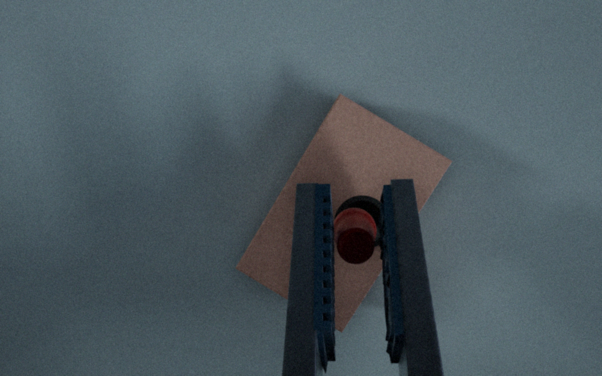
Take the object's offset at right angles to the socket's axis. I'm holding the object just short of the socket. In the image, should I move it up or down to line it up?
up
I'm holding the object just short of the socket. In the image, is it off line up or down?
down
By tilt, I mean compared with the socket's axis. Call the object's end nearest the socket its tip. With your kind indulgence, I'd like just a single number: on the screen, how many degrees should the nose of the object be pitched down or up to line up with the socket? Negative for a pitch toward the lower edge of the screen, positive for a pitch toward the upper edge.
+2°
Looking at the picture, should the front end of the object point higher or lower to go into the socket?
higher
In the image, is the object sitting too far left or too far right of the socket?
Left
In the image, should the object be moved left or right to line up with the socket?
Right
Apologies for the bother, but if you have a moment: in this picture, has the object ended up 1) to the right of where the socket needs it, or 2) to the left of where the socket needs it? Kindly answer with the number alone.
2
